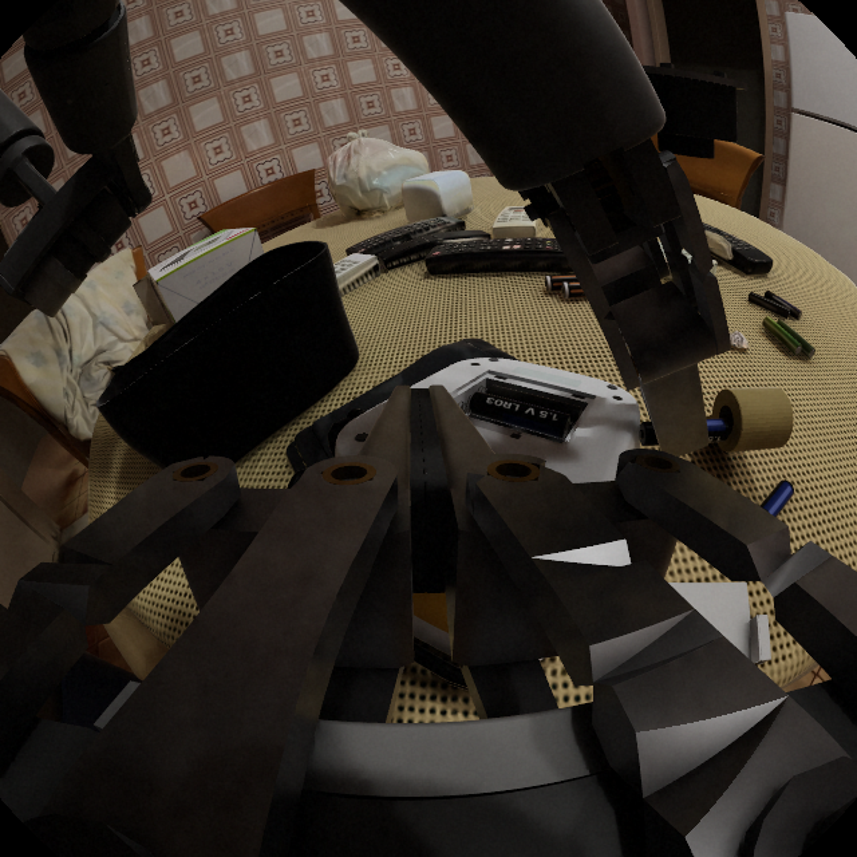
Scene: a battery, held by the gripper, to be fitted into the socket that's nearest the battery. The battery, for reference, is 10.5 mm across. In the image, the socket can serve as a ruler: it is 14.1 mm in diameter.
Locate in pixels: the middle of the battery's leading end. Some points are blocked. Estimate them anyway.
(724, 430)
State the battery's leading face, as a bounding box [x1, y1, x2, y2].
[718, 418, 729, 441]
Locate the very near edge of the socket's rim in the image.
(733, 420)
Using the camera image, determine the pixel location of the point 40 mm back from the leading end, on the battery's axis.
(648, 433)
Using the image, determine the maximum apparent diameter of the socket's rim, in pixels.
31 px
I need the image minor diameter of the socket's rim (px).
14 px
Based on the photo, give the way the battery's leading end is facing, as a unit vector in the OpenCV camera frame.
[0.98, -0.04, -0.21]
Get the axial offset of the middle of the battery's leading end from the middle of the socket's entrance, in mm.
2.1 mm
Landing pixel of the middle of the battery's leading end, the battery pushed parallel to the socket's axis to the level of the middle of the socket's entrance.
(727, 429)
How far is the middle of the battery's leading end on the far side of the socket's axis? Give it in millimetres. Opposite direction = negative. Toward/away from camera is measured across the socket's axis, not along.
-1.4
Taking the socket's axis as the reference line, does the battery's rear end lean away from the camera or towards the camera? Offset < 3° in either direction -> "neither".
neither
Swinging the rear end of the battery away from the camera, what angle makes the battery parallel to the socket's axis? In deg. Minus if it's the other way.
+1
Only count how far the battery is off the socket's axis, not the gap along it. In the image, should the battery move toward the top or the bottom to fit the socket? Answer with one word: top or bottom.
top
